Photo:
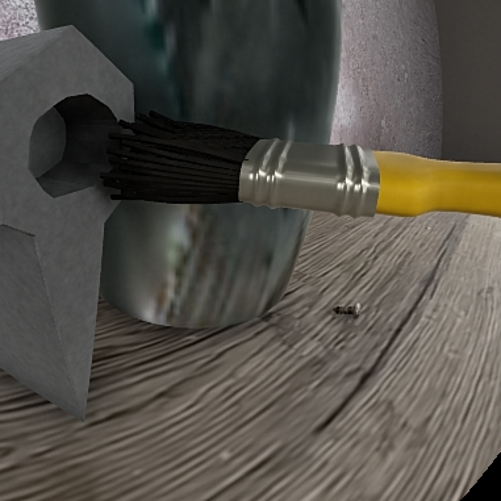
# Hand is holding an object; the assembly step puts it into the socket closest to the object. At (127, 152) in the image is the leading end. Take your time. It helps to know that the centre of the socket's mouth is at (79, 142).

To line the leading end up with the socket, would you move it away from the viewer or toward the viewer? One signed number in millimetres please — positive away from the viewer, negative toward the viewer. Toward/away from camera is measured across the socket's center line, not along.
-16
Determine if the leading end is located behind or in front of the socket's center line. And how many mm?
Behind, 16 mm
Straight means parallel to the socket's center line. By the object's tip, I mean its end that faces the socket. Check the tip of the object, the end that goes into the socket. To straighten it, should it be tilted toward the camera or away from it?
Away from it
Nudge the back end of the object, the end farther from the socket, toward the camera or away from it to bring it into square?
Toward the camera
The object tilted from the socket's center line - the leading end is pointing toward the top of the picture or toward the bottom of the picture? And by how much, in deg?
Up, 2.0°
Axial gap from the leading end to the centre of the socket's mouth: 1 mm
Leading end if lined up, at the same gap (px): (84, 143)
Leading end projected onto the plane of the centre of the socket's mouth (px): (122, 152)
